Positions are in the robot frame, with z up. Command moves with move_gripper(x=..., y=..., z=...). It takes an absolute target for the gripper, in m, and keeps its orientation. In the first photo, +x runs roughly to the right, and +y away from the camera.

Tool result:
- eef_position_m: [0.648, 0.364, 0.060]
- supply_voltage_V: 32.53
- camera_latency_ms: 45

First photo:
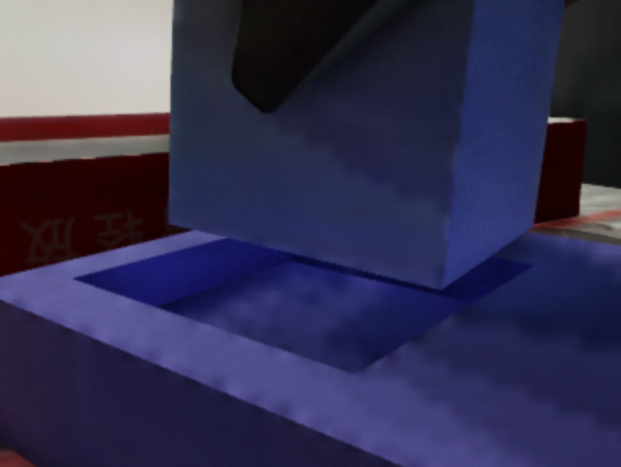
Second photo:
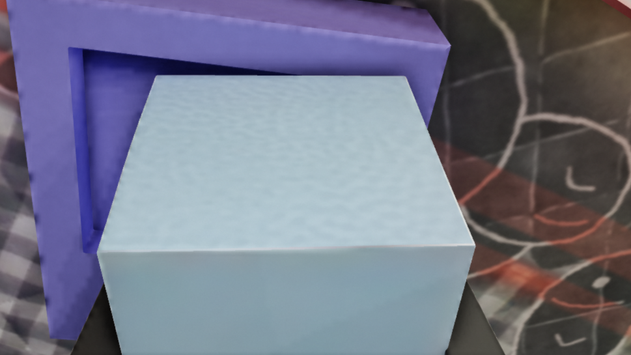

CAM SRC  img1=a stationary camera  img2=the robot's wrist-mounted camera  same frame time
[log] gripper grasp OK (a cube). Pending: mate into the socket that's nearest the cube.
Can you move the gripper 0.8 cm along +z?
move_gripper(x=0.648, y=0.364, z=0.068)
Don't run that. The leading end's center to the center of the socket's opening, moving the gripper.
move_gripper(x=0.640, y=0.342, z=0.056)
